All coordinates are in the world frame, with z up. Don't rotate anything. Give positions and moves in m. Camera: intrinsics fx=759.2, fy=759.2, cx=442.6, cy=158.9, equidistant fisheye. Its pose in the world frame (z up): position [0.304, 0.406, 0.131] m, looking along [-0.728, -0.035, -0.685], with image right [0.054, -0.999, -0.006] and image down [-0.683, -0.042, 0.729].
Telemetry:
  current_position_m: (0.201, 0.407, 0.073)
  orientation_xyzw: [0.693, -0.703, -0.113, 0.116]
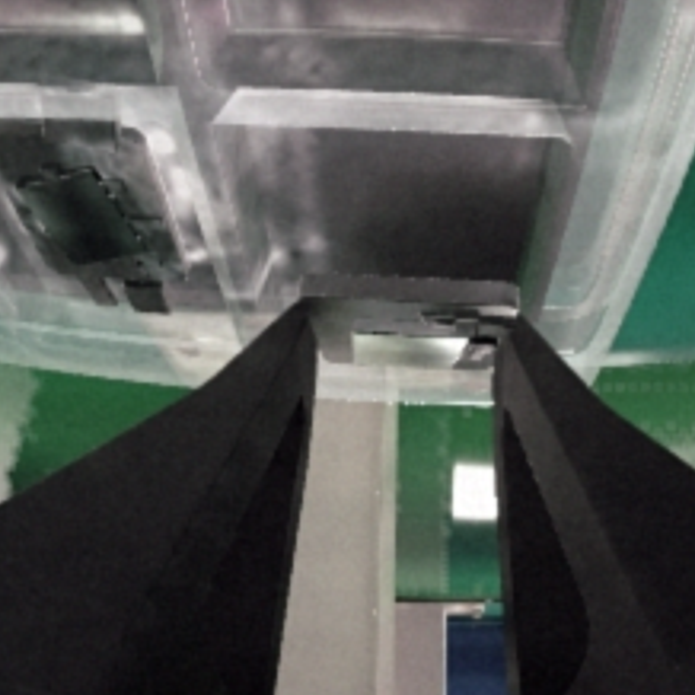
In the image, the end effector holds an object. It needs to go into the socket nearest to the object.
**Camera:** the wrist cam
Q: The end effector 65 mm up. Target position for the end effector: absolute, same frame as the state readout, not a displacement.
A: (0.201, 0.407, 0.138)
